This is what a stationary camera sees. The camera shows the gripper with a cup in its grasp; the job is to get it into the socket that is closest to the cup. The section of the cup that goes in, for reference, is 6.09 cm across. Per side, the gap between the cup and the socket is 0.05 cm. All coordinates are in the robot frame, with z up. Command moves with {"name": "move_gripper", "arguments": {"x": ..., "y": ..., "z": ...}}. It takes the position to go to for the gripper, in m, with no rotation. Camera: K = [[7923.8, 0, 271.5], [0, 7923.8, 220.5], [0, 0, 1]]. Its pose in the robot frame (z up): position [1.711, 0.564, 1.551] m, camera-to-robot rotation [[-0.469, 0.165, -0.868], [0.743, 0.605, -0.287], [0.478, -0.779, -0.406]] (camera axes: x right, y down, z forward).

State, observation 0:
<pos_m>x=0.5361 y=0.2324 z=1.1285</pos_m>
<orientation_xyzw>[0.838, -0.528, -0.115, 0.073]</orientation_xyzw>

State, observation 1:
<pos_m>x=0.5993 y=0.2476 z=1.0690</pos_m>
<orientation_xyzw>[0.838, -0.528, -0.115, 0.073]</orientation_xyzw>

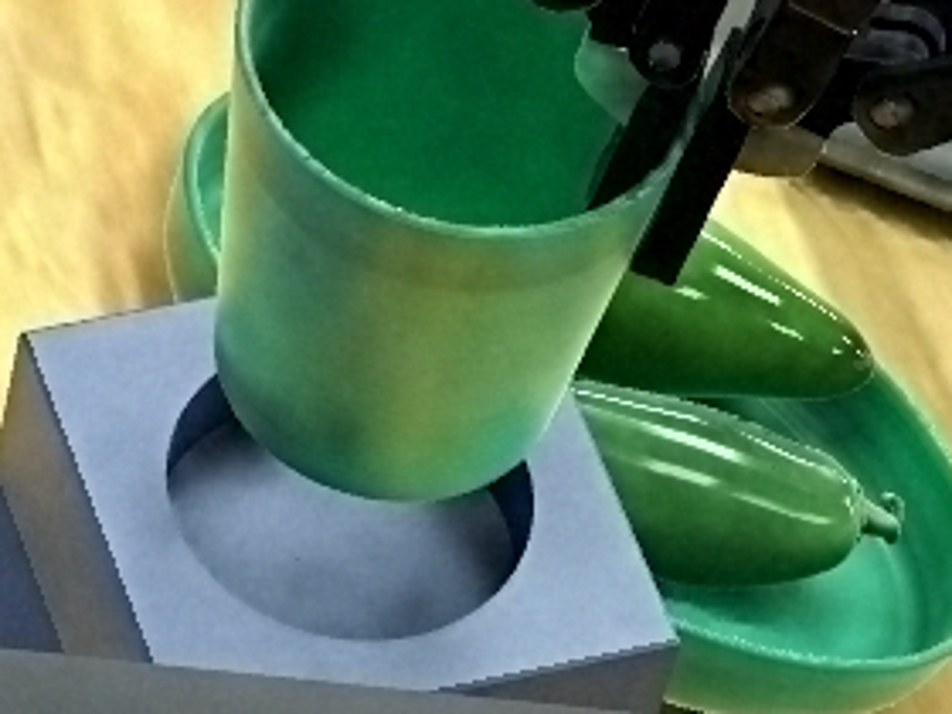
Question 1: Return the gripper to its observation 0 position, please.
{"name": "move_gripper", "arguments": {"x": 0.5361, "y": 0.2324, "z": 1.1285}}
